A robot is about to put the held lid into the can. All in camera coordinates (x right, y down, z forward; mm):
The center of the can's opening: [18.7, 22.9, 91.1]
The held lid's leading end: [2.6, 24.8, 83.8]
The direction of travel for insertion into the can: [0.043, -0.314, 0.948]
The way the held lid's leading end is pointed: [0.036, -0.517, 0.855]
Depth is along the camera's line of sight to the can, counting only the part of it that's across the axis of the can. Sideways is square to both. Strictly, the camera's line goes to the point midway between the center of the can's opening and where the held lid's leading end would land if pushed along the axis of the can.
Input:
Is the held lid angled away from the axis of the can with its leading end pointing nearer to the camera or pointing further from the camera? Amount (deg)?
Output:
Nearer, 13°
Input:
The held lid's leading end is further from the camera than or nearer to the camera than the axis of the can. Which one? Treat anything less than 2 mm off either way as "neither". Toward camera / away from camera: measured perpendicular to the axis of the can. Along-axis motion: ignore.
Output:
Nearer
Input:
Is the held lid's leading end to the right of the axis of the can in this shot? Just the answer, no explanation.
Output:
No
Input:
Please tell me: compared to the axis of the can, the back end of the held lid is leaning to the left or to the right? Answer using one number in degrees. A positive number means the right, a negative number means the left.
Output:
-1
